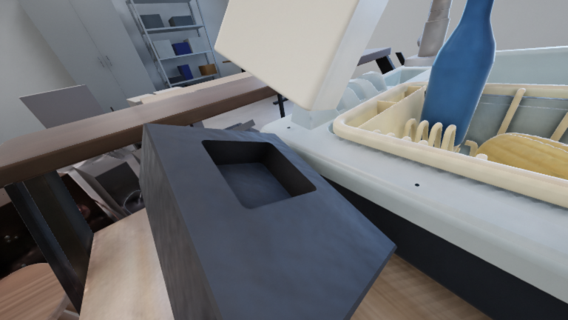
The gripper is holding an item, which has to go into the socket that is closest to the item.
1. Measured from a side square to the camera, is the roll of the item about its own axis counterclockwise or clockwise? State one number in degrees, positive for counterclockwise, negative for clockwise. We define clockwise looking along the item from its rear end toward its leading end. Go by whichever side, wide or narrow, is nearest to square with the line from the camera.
-26
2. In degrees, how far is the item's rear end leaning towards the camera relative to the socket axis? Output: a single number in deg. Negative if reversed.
+2
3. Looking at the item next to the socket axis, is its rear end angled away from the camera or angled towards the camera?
Towards
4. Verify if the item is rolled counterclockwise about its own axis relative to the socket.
Yes
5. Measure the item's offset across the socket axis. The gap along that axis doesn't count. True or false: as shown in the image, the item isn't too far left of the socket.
False
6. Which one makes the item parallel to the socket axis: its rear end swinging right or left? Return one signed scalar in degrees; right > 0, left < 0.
-1
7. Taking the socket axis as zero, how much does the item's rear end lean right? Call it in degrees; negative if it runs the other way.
+1
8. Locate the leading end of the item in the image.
x=283, y=85
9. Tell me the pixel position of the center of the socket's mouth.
x=261, y=165
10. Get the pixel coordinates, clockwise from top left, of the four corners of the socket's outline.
x=199, y=139, x=270, y=142, x=318, y=189, x=245, y=210
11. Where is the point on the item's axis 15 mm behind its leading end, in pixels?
x=303, y=40
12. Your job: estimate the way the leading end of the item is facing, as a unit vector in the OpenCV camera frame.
[-0.42, 0.78, 0.46]
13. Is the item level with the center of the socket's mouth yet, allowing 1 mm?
No
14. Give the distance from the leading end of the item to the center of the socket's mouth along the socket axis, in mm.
34
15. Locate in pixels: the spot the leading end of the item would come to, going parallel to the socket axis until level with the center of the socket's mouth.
x=251, y=161
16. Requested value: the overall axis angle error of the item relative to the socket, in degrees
2
